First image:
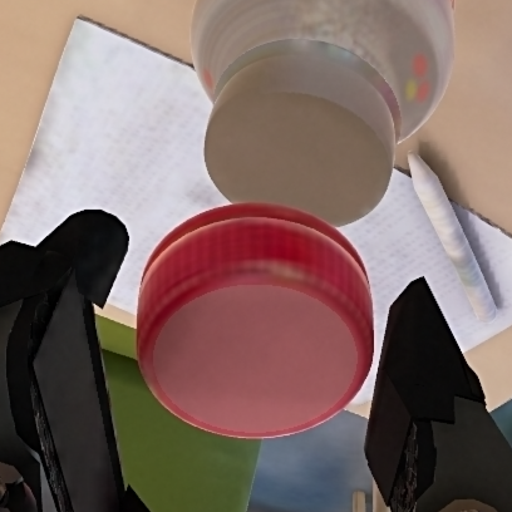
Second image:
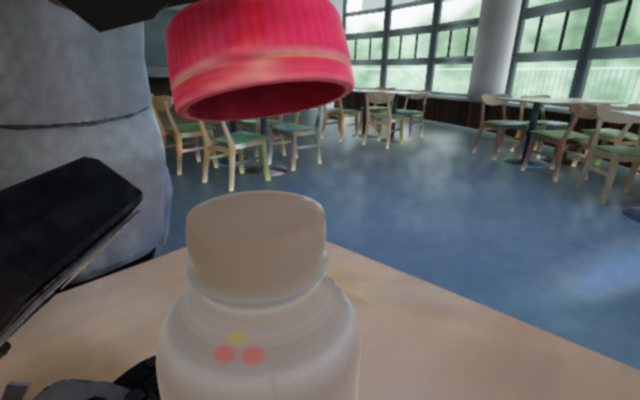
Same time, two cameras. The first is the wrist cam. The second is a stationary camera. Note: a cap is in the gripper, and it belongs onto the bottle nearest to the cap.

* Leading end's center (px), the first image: [254, 297]
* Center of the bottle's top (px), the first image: [295, 167]
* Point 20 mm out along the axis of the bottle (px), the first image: [280, 241]
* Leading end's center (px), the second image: [268, 103]
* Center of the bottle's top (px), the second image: [257, 211]
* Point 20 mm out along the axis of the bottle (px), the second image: [254, 139]
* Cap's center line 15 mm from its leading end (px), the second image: [257, 38]
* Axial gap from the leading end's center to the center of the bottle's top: 29.2 mm
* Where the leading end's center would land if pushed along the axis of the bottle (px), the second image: [272, 217]
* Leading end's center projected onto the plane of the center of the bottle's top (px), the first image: [280, 185]
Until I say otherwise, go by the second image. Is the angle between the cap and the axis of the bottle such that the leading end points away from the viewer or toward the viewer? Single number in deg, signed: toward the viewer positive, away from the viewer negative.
15
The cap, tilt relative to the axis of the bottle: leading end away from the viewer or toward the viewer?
Toward
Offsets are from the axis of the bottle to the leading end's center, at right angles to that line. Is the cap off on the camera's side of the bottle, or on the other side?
the camera's side
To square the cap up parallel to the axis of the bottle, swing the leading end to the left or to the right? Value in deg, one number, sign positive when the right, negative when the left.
-8
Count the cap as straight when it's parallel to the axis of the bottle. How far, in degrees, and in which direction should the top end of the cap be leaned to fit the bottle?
8° to the right
